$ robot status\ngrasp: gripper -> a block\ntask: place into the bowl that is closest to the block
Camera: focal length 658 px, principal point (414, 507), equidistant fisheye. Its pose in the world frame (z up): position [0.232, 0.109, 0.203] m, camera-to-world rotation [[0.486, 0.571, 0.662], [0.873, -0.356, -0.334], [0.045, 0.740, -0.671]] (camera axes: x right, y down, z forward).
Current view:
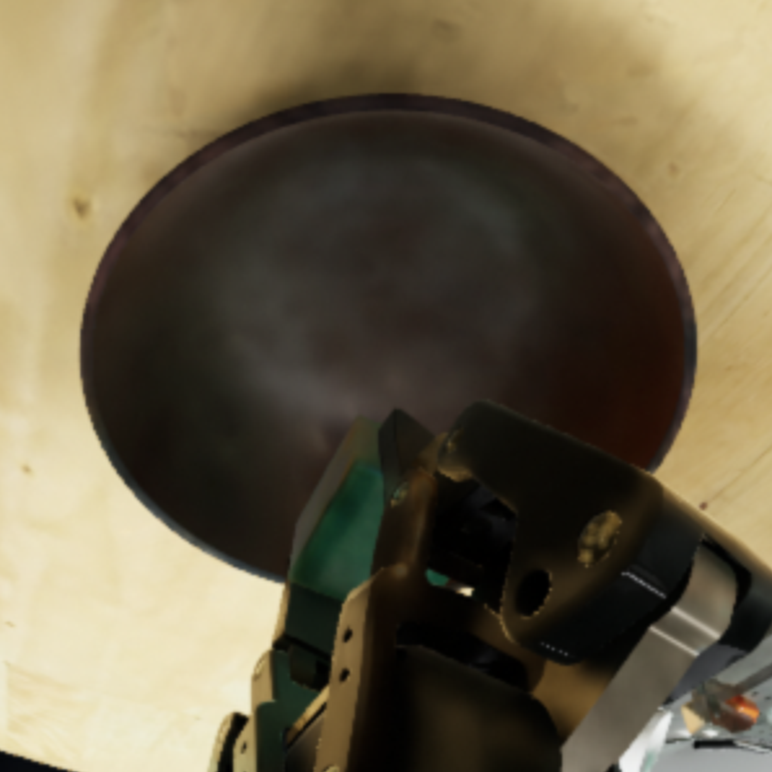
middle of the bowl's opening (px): (390, 419)
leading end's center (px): (385, 496)
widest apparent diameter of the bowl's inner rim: 595 px
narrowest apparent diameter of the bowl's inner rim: 479 px
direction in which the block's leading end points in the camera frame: [-0.07, -0.56, 0.83]
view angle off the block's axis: 33°
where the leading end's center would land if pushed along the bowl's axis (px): (384, 474)

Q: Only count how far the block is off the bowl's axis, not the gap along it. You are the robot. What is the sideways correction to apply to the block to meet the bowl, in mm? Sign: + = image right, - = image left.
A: +2.0 mm

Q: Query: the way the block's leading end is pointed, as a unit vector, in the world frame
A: [0.20, -0.13, -0.97]

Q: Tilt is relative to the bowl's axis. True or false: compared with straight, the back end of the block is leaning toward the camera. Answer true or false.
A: true

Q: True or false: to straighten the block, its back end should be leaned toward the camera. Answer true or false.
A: false

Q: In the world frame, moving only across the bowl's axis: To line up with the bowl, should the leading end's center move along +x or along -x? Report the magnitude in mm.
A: 16.8 mm -x

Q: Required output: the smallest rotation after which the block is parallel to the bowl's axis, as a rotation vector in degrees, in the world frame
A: [8, 11, 0]

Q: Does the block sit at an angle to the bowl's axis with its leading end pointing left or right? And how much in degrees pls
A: 1° left

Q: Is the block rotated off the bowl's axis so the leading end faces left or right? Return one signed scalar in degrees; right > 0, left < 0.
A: -1

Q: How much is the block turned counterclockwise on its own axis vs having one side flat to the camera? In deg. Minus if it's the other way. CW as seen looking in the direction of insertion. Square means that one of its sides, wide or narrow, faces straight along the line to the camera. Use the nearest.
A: -31

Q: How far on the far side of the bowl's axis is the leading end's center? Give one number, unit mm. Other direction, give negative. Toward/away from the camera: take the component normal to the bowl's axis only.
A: 20.6

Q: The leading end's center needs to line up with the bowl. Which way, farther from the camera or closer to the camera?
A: closer
